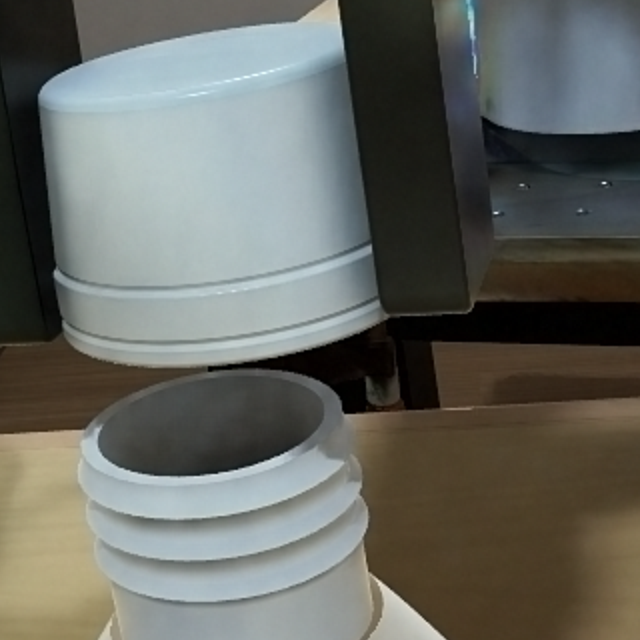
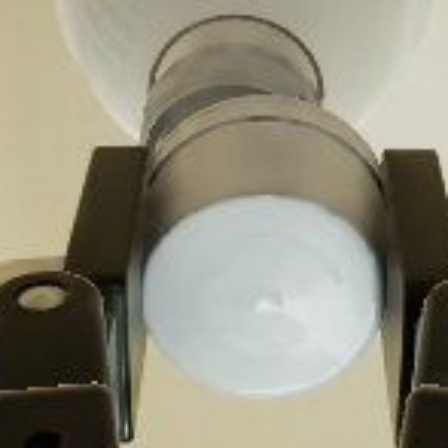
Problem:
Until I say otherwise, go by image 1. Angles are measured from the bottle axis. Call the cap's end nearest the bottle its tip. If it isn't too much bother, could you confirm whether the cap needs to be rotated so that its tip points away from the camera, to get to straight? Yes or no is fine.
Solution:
Yes

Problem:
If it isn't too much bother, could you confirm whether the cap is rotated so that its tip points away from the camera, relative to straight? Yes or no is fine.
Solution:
No

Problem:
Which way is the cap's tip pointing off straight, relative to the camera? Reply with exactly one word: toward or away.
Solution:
toward

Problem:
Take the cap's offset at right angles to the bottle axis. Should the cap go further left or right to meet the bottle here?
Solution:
left

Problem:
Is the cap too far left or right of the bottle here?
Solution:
right

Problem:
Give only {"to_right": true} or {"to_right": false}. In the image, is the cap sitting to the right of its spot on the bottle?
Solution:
{"to_right": true}

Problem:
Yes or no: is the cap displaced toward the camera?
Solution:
Yes

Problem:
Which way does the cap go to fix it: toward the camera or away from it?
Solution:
Away from the camera, 1 mm.
